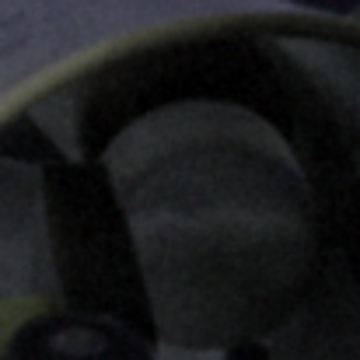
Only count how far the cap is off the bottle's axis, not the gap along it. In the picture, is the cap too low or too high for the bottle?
It's too low in the picture.
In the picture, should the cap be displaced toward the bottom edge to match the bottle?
No
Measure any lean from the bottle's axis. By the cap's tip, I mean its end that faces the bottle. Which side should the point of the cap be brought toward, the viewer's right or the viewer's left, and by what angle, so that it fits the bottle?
The viewer's left, 3°
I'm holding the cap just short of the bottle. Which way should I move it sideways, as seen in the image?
Right.
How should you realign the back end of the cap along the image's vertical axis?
Tilt it up
